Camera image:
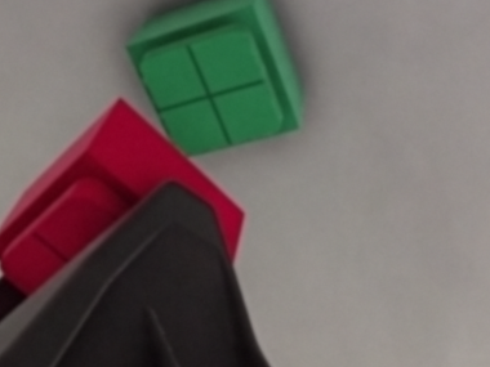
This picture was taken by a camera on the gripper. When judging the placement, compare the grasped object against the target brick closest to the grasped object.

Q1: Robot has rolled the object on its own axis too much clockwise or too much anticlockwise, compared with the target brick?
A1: anticlockwise
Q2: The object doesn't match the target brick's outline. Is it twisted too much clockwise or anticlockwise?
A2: anticlockwise
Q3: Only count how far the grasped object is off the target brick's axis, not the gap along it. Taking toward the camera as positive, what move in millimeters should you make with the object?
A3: 10 mm
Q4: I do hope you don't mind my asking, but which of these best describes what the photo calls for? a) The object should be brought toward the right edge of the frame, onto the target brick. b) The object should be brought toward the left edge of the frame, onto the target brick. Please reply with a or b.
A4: a
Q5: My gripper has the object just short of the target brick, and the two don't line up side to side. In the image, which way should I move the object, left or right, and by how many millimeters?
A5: Right, 6 mm
